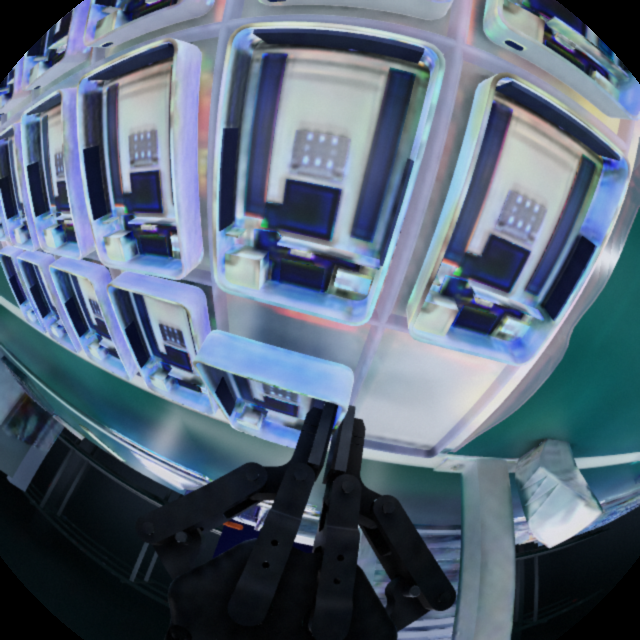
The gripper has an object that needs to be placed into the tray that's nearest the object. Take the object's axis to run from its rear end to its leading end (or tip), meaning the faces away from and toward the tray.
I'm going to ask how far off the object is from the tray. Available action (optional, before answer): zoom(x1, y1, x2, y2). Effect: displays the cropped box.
zoom(180, 170, 470, 460)
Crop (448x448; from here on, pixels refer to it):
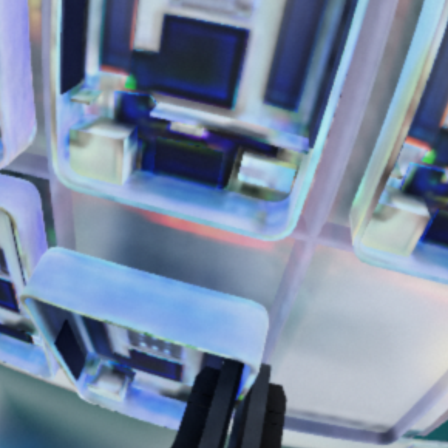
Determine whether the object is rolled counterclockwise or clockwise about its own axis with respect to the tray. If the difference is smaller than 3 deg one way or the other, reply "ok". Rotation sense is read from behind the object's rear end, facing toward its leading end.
ok
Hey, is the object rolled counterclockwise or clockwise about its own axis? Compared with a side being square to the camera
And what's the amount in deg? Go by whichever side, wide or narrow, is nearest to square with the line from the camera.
counterclockwise, 8 deg
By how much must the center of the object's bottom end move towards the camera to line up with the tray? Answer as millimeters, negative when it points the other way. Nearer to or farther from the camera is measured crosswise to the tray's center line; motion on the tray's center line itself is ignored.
-3.8
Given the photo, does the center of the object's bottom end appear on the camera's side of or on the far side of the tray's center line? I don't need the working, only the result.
camera's side
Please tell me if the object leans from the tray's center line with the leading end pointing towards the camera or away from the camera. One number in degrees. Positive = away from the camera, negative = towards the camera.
-12
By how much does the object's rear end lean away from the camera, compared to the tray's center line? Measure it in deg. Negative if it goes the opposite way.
12
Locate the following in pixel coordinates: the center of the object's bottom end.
(157, 346)
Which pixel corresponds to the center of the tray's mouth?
(163, 328)
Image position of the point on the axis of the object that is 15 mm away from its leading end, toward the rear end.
(144, 381)
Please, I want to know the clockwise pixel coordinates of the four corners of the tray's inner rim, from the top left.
(56, 181), (306, 241), (235, 417), (83, 374)
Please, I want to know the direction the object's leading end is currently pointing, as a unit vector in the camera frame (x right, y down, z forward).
[0.24, -0.74, 0.62]
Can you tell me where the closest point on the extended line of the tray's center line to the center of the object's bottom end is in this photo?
(155, 351)
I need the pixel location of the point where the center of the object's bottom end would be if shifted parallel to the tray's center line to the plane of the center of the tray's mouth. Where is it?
(165, 323)
